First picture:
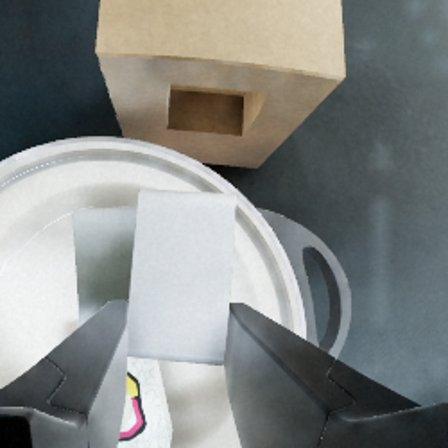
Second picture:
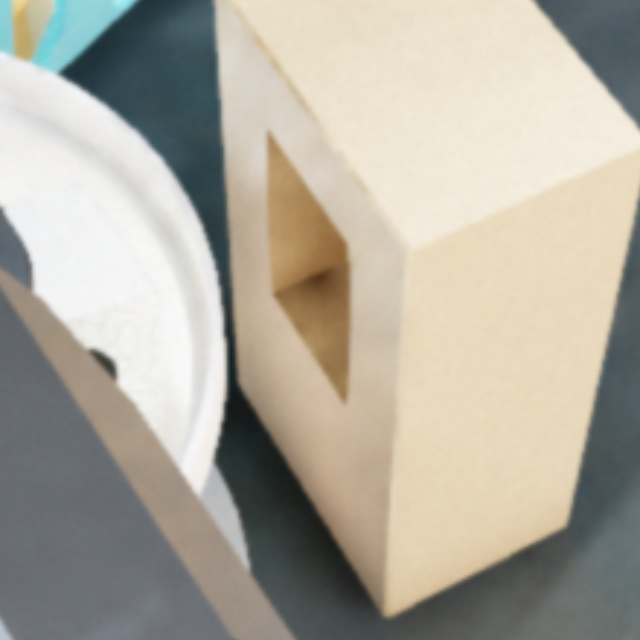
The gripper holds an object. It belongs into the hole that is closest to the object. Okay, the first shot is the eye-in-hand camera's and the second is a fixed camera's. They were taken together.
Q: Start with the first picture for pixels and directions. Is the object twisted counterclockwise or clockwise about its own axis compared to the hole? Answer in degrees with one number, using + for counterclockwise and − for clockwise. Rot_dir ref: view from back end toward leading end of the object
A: 6
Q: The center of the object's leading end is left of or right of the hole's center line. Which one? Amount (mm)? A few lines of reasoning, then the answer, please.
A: Leading end at (190, 208), hole at (211, 113)
Gap along the axis ≈ 25.0 mm
Pushed straight in, it lands at (196, 112)
Its miss has a component of 15.0 px left
Scale that way ≈ 3.93 px/mm
Offset = 15.0 / 3.93 = 3.8 mm
So: Left, 3.8 mm
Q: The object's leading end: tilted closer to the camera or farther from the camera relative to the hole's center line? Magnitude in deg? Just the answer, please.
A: Farther, 6°
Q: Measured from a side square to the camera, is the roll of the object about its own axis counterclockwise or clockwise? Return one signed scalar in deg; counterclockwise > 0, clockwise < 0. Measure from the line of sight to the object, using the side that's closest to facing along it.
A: 3
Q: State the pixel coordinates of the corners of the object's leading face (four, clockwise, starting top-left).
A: (138, 186), (236, 192), (229, 225), (155, 221)
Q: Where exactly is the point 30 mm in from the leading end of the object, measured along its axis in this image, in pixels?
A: (180, 329)
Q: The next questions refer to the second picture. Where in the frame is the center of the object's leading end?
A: (127, 327)
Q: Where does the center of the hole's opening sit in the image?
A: (308, 272)
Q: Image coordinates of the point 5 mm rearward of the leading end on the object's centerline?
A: (92, 340)
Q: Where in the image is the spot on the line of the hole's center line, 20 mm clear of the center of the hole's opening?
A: (174, 332)
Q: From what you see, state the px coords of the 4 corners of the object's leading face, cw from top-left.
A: (88, 178), (162, 285), (164, 469), (97, 363)
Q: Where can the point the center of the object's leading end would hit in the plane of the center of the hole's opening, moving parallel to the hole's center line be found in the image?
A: (294, 253)
